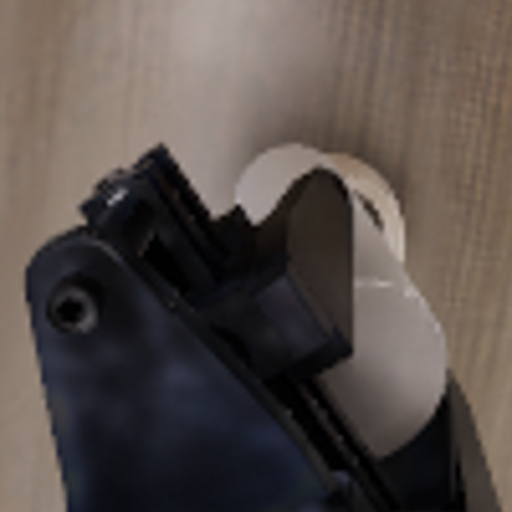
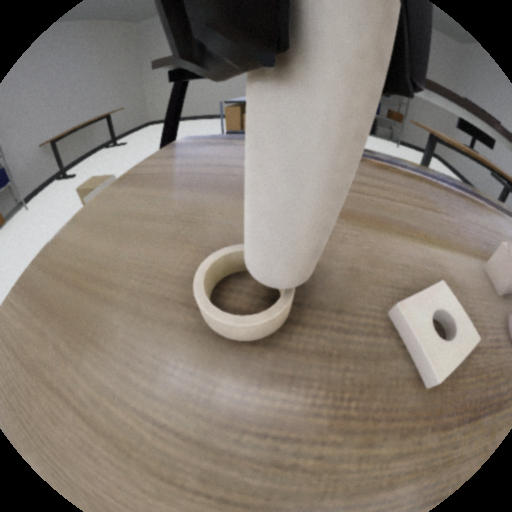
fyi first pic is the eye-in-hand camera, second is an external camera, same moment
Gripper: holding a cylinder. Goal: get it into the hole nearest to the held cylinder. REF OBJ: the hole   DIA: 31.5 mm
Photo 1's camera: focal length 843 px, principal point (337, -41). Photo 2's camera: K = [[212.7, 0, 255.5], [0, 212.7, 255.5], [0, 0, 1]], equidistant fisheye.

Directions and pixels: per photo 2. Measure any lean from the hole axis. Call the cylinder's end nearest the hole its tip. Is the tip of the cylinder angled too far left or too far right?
Too far left

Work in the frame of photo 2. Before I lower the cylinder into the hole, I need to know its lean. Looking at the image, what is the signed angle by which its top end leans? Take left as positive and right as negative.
-2.6°

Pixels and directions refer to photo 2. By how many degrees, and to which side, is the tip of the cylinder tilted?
2.6° to the left

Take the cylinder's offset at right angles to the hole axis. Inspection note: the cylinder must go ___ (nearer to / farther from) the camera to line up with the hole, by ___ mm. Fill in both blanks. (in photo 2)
Nearer to, 9.0 mm

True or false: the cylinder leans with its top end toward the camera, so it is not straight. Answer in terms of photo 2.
True

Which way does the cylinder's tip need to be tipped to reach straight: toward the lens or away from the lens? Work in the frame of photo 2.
Toward the lens, by 7.3°.

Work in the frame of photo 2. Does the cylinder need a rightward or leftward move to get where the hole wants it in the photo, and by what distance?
Leftward, 14.2 mm

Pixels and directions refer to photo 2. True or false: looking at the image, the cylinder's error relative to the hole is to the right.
True
